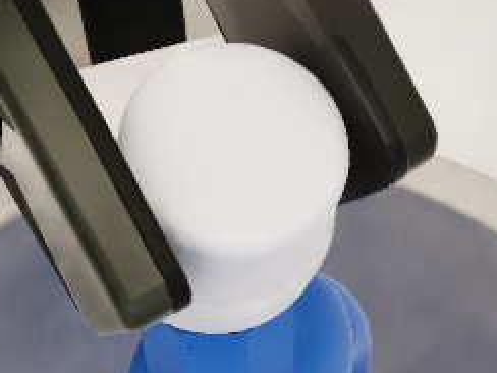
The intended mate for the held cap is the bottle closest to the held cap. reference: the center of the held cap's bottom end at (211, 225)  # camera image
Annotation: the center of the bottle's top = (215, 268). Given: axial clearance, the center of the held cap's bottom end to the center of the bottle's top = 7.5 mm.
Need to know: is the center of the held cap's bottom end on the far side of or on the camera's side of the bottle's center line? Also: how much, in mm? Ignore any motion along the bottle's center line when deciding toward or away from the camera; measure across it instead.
0 mm
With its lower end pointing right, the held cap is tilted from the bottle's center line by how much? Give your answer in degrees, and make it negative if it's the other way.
-7
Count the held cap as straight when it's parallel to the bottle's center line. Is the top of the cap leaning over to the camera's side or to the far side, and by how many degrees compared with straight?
To the camera's side, 23 degrees.
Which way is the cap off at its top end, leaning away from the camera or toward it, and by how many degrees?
Toward the camera, 23°
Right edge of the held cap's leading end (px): (321, 221)
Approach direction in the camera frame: [0.06, 0.65, 0.75]
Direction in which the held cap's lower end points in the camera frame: [-0.08, 0.31, 0.95]
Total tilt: 24°
